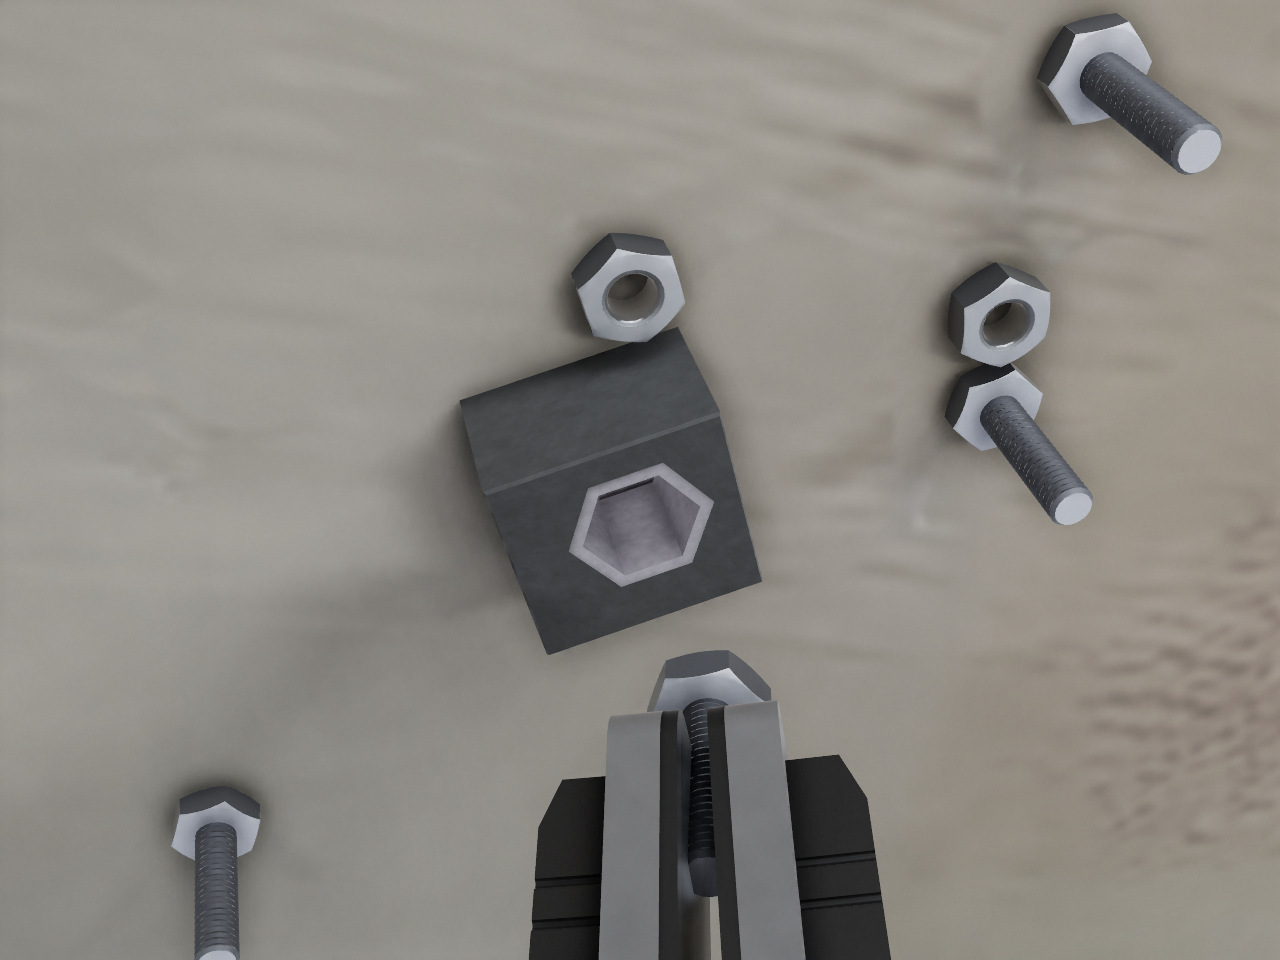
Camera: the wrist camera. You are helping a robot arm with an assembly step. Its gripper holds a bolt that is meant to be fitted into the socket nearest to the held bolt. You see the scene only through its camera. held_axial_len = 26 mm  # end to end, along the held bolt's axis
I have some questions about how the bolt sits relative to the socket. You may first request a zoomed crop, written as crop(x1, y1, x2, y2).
crop(310, 280, 990, 960)
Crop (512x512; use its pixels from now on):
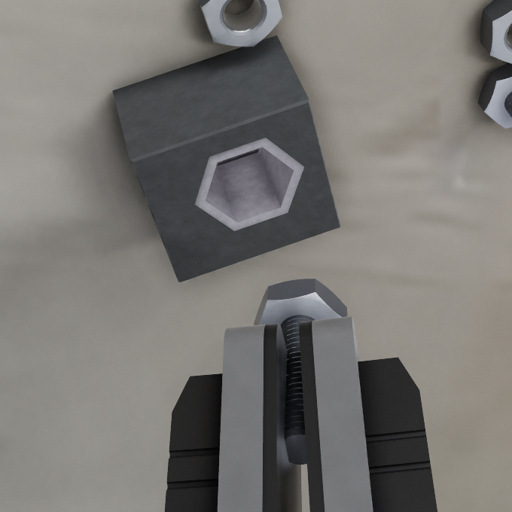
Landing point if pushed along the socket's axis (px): (250, 183)

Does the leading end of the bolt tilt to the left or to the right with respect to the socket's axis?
Right

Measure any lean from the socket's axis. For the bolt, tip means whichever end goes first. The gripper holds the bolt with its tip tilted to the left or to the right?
The tip is tilted to the right.
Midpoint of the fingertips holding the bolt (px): (301, 407)
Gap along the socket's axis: 30.2 mm
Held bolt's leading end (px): (300, 312)
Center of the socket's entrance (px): (249, 185)

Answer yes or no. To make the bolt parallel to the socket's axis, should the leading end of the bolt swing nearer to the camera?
Yes

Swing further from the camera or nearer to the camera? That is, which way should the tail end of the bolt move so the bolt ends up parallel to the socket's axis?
Further

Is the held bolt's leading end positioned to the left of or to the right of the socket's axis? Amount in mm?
0.3 mm right
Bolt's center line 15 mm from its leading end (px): (300, 384)
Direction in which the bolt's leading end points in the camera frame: [0.04, -0.50, 0.86]
